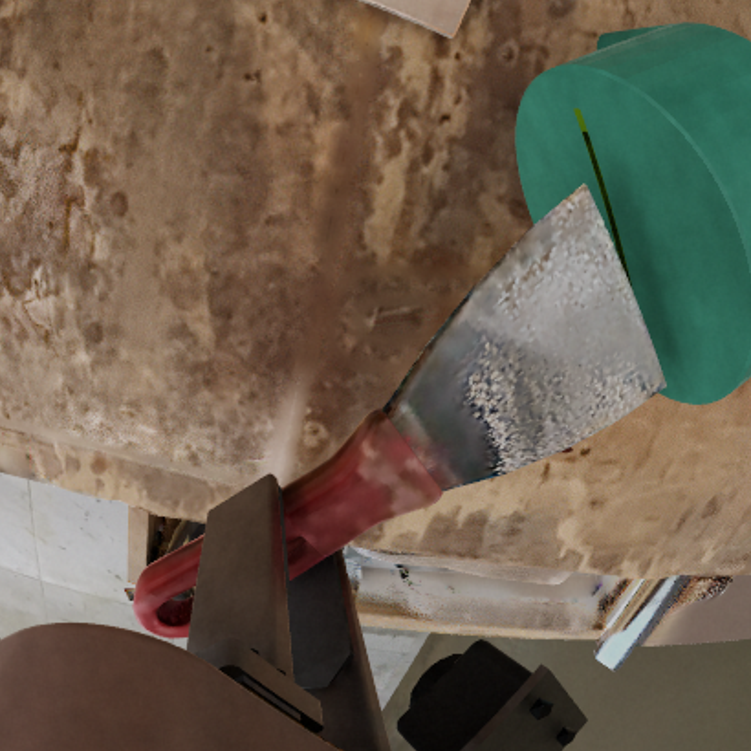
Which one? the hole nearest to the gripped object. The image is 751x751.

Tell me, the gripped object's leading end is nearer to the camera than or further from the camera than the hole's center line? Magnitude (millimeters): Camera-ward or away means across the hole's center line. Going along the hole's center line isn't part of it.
Nearer, 16.5 mm

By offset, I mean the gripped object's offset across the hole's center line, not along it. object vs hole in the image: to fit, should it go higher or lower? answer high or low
high

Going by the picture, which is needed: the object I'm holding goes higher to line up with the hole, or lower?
higher

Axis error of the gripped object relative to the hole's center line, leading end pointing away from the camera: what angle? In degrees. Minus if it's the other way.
-6

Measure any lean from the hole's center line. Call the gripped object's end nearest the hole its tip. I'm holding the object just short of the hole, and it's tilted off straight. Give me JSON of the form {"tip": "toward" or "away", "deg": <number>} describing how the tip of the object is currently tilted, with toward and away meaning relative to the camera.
{"tip": "toward", "deg": 6}
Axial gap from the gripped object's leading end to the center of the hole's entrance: 14.1 mm
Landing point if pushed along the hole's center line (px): x=663, y=275
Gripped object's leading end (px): x=633, y=294

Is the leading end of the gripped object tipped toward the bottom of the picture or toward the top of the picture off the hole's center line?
Up

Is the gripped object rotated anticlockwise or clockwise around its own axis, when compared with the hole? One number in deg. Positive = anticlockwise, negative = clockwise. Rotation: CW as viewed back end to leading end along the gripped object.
+1
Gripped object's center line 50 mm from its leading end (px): x=512, y=385
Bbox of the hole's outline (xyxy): [585, 131, 641, 341]
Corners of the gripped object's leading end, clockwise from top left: x=584, y=184, x=586, y=184, x=666, y=385, x=665, y=384
